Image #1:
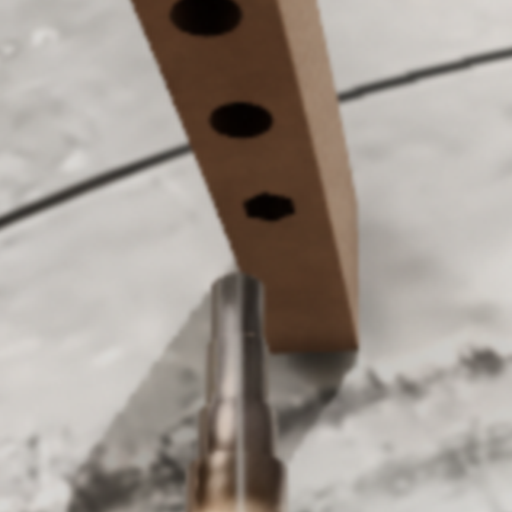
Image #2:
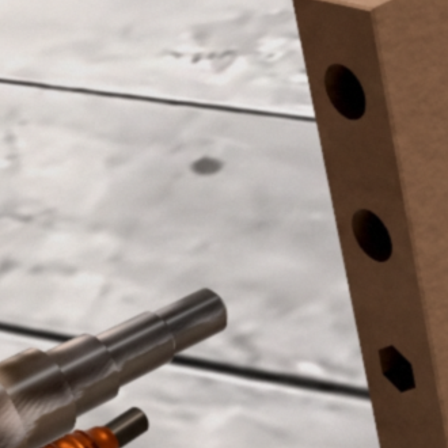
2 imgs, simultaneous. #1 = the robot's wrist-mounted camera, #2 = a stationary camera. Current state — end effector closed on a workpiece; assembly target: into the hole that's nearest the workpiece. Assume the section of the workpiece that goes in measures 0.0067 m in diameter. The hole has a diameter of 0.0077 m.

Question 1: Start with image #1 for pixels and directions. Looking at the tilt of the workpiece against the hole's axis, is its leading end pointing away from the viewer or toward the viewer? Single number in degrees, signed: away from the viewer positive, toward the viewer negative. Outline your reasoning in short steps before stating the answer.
Leading end at [237, 283]
20 mm back along its center line: [237, 434]
If it were straight, that would be at [234, 440]
The difference has a component of 5.8 px toward the viewer
At about 3.59 px/mm, that's 5.8 / 3.59 = 1.6 mm
Its rear end leans asin(1.6 / 20) = 5° that way, so its leading end points away from the viewer
=> 5
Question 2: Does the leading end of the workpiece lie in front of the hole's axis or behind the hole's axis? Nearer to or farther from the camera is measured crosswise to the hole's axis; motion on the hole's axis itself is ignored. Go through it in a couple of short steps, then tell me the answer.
Image #1: leading end at [237, 283], hole at [241, 120]
Image #2: leading end at [215, 307], hole at [371, 235]
Let g be the gap along the axis, d the offset away from image #1's camera, and s the offset to the right in image #1
s ≈ 0.0 mm
In image #1 it looks 19.0 mm out along the axis: 0.79 g + 0.62 d = 19.0
In image #2 it looks -1.8 mm across the axis (down is positive): 0.72 d + 0.69 s = -1.8
Solving: g = 26.0 mm, d = -2.5 mm
=> in front
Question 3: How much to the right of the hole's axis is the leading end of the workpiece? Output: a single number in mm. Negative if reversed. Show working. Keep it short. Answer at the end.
Leading end at [237, 283], hole at [241, 120]
Gap along the axis ≈ 26.1 mm
Pushed straight in, it lands at [241, 108]
Its miss has a component of 0.3 px to the right
Scale that way ≈ 8.47 px/mm
Offset = 0.3 / 8.47 = 0.0 mm
=> 0.0
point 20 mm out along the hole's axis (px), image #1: [238, 250]
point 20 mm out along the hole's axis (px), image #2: [255, 302]
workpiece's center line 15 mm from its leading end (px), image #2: [116, 357]
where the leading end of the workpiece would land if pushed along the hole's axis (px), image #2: [371, 219]
